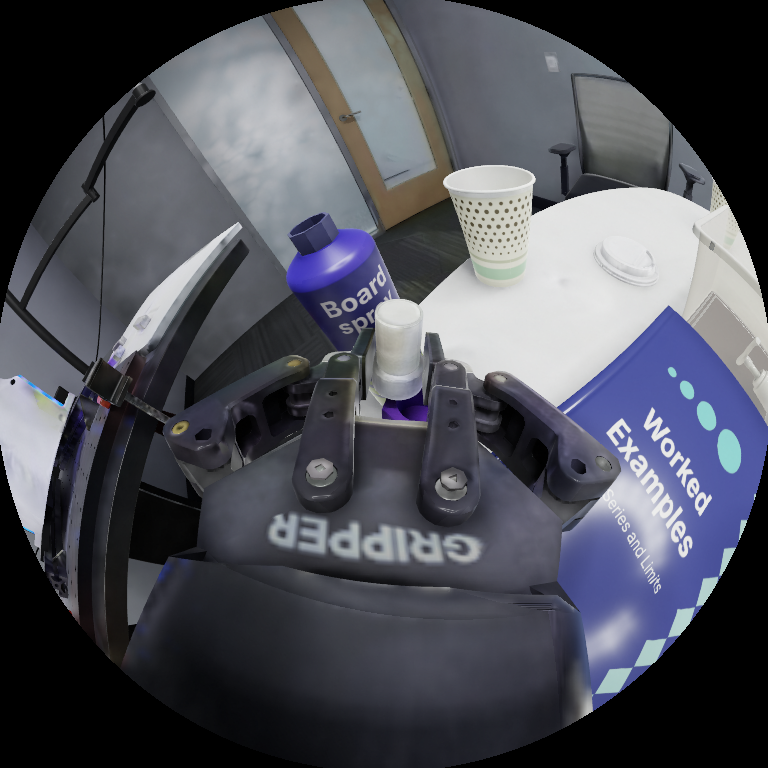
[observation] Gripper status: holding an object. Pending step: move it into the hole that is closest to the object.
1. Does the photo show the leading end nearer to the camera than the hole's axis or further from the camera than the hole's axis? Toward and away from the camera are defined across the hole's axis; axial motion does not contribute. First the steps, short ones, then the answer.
Leading end at (397, 379), hole at (422, 401)
Gap along the axis ≈ 9.8 mm
Pushed straight in, it lands at (397, 391)
Its miss has a component of 8.4 px further from the camera
Scale that way ≈ 1.32 px/mm
Offset = 8.4 / 1.32 = 6.4 mm
Answer: Further

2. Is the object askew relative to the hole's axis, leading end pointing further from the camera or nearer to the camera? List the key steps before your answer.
Leading end at (397, 379)
30 mm back along its center line: (398, 340)
If it were straight, that would be at (398, 337)
The difference has a component of 2.9 px nearer to the camera
At about 1.27 px/mm, that's 2.9 / 1.27 = 2.3 mm
Its rear end leans asin(2.3 / 30) = 4° that way, so its leading end points further from the camera
Answer: Further
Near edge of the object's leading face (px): (395, 400)
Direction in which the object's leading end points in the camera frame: [0.02, 0.62, 0.79]
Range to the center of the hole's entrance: 15.3 cm
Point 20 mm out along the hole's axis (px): (426, 377)
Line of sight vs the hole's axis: 39°
